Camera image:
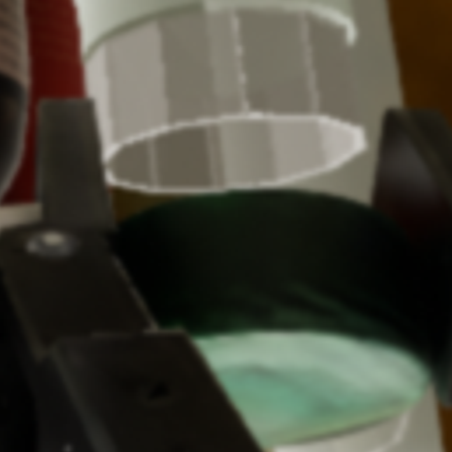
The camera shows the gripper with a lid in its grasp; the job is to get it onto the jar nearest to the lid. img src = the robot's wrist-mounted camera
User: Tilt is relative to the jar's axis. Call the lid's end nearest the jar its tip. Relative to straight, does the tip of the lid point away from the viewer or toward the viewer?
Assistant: away
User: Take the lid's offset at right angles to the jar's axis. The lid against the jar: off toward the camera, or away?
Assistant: toward the camera
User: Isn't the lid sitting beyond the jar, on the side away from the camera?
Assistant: No
